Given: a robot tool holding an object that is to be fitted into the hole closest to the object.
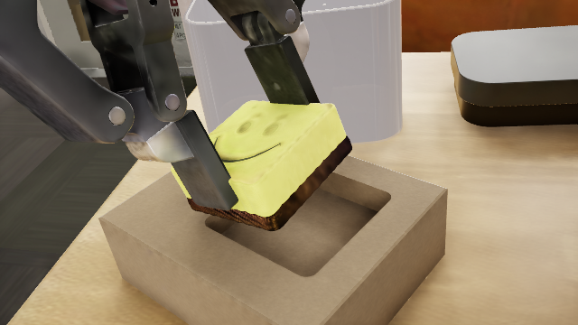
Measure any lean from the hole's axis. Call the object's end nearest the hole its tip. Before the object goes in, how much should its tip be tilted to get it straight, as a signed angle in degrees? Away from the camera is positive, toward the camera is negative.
+3°

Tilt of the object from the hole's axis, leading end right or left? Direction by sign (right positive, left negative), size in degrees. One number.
14

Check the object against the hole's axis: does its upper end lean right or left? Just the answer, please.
left

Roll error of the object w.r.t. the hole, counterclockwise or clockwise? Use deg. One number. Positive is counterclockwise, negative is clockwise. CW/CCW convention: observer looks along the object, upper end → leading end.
1

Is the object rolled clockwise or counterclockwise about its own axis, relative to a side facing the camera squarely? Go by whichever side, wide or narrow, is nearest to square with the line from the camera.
counterclockwise

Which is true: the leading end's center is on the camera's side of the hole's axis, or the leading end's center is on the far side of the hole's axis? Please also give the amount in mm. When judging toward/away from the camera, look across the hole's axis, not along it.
far side, 5.9 mm

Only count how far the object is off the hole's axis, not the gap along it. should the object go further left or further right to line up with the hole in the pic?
further right

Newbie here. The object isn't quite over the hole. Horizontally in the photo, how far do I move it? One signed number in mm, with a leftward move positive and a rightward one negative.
-8.7 mm
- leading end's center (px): x=271, y=179
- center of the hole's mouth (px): x=297, y=209
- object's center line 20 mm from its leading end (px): x=251, y=138
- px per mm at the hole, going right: 2.5
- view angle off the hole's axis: 52°
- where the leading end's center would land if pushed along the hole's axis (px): x=275, y=203
